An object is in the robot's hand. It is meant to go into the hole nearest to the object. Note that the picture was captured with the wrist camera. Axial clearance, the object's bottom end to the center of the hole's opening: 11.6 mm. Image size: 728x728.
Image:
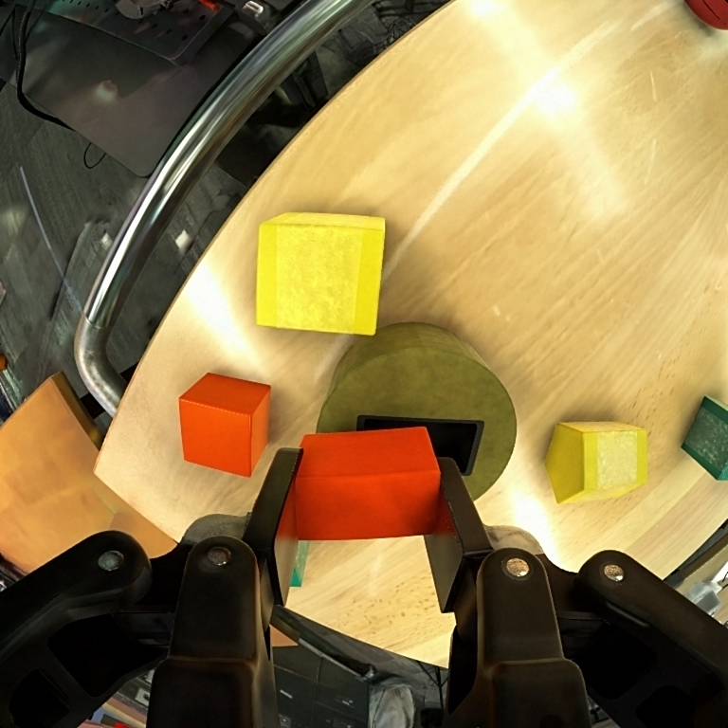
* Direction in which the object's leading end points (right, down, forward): [0.02, -0.28, 0.96]
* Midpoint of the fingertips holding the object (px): (363, 481)
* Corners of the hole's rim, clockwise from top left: (364, 418), (477, 423), (466, 473), (361, 469)
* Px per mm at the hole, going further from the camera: 2.4
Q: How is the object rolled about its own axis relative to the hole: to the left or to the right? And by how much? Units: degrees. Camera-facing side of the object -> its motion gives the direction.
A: Left, 8 degrees
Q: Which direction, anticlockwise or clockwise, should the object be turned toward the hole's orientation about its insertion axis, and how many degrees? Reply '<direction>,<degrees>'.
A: clockwise,8
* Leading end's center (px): (366, 456)
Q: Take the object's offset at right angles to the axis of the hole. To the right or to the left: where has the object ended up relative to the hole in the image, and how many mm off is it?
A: To the left, 17.1 mm
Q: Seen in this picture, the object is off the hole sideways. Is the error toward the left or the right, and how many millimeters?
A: Toward the left, 17.1 mm
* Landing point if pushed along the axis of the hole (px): (367, 436)
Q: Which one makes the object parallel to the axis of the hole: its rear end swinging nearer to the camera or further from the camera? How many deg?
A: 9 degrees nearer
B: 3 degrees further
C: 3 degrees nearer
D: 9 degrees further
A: B
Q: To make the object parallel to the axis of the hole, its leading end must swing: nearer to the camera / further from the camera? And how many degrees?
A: Nearer, 3 degrees
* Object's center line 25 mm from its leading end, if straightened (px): (363, 511)
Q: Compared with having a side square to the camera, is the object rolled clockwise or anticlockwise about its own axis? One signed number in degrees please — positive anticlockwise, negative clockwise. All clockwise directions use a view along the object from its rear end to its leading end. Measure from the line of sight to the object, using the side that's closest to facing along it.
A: +6
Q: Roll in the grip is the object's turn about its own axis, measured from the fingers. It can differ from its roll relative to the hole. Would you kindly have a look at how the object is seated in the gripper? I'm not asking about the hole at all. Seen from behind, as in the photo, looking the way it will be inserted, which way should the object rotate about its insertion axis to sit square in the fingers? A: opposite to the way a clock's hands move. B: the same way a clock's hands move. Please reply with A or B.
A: B
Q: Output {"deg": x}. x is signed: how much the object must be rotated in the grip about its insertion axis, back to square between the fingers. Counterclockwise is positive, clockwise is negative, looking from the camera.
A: {"deg": -9}
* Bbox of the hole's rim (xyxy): [361, 418, 477, 473]
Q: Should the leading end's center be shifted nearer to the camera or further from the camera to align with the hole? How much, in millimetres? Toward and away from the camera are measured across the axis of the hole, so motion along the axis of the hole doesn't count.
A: Further, 6.1 mm
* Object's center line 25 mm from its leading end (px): (365, 507)
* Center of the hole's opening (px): (418, 448)
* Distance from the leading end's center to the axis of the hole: 18.1 mm
